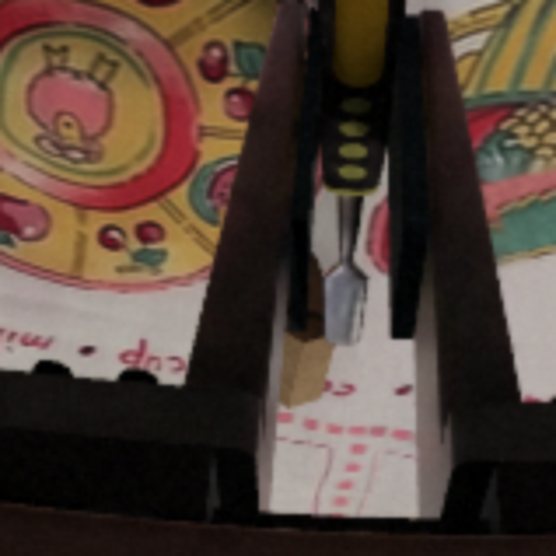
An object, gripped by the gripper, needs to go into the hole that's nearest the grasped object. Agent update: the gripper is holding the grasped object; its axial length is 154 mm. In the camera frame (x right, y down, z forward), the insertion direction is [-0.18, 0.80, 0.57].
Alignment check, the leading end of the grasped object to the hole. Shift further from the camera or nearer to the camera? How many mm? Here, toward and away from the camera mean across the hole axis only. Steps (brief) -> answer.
Leading end at [341, 344], hole at [306, 314]
Gap along the axis ≈ 0.9 mm
Pushed straight in, it lands at [340, 347]
Its miss has a component of 23.8 px nearer to the camera
Scale that way ≈ 3.74 px/mm
Offset = 23.8 / 3.74 = 6.4 mm
Final answer: 6.4 mm further
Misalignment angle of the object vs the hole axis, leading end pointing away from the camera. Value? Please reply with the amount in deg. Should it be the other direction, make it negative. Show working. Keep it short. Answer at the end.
Leading end at [341, 344]
50 mm back along its center line: [352, 168]
If it were straight, that would be at [393, 155]
The difference has a component of 19.6 px nearer to the camera
At about 3.86 px/mm, that's 19.6 / 3.86 = 5.1 mm
Its back end leans asin(5.1 / 50) = 6° that way, so its leading end points further from the camera
Final answer: 6
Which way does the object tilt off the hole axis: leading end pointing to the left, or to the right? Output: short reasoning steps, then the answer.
Leading end at [341, 344]
50 mm back along its center line: [352, 168]
If it were straight, that would be at [393, 155]
The difference has a component of 37.3 px to the left
At about 6.1 px/mm, that's 37.3 / 6.1 = 6.1 mm
Its back end leans asin(6.1 / 50) = 7° that way, so its leading end points to the right
Final answer: Right
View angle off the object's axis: 35°
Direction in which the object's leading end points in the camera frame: [-0.04, 0.76, 0.64]
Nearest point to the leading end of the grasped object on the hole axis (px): [307, 311]
